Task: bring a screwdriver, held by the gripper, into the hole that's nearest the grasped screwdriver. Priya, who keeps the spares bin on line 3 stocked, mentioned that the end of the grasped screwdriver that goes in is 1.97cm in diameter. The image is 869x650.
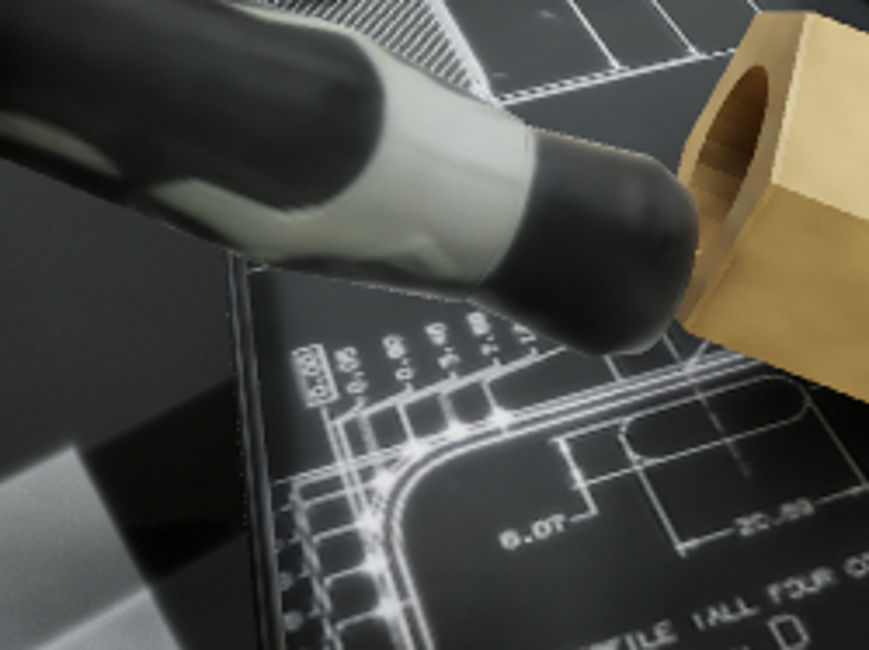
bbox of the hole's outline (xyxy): [679, 64, 768, 257]
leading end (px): [659, 269]
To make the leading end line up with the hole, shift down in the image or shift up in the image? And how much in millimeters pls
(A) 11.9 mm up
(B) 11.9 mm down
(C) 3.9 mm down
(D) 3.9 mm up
A
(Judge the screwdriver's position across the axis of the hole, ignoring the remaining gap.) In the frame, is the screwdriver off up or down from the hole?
down
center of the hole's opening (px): [722, 159]
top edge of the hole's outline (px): [758, 63]
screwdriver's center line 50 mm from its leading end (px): [123, 81]
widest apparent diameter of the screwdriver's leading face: 185 px
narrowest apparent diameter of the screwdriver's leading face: 67 px
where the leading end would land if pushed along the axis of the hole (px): [710, 290]
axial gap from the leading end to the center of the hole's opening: 5.1 mm
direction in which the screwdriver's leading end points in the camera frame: [0.92, 0.35, 0.18]
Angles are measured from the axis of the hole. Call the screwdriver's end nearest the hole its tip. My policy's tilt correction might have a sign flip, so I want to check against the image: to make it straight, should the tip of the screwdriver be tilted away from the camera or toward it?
The tip should be tilted toward the camera.
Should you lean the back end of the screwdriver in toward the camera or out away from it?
away
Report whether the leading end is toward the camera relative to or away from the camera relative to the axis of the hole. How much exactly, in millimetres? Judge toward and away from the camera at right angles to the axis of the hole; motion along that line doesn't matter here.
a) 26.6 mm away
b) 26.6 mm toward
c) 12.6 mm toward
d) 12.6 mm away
c
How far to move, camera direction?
12.6 mm away from the camera.
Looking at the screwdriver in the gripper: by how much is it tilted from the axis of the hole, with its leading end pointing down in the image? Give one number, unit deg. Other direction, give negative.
-1.4
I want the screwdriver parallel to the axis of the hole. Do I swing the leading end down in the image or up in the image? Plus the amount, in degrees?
down, 1.4°
